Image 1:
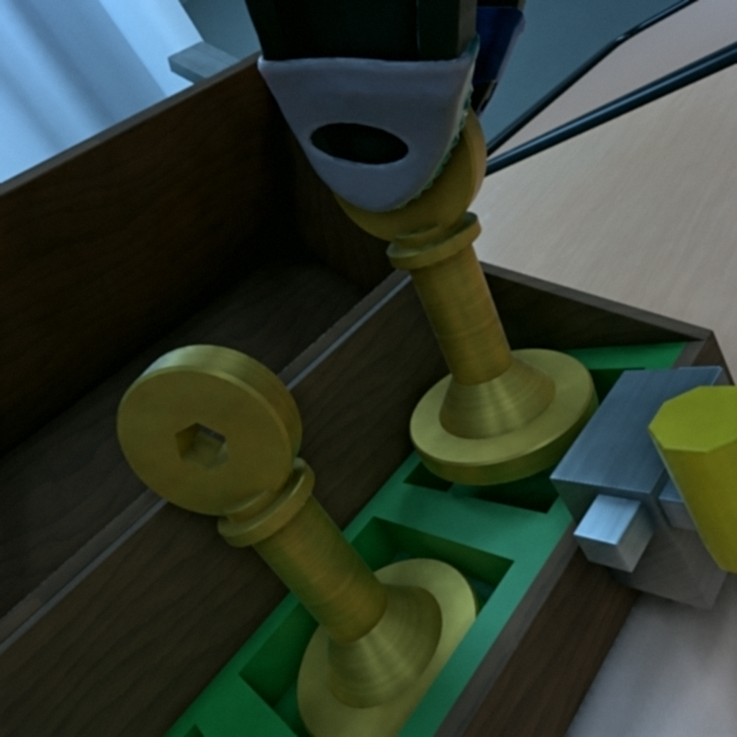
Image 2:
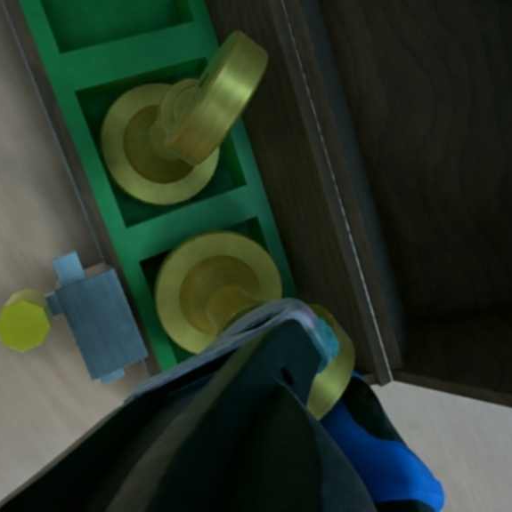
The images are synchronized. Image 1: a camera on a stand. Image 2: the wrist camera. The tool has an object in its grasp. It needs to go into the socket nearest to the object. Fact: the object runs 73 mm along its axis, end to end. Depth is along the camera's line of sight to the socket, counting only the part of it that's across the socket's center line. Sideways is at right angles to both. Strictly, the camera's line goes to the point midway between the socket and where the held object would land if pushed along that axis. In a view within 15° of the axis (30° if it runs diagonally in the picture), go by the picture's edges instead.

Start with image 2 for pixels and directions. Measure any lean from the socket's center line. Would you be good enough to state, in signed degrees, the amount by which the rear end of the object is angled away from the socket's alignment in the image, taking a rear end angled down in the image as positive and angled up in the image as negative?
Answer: +8.5°
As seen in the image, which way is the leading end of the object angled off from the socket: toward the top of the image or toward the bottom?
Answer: top
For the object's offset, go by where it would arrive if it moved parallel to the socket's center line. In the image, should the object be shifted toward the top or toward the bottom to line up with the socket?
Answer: Toward the bottom
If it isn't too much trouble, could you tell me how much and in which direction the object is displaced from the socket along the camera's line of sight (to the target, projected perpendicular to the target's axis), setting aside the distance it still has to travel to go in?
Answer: 4.5 mm toward the camera
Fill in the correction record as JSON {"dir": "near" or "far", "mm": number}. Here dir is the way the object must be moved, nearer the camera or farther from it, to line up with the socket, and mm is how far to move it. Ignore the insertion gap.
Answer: {"dir": "far", "mm": 4.5}
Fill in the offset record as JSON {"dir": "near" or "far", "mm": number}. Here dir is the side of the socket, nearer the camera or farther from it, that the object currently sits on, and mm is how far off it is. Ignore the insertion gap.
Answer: {"dir": "near", "mm": 4.5}
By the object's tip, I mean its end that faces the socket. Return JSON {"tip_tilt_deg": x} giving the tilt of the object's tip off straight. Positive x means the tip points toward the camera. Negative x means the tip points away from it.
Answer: {"tip_tilt_deg": -3.8}
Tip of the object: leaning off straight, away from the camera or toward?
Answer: Away
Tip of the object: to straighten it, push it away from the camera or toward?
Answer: Toward
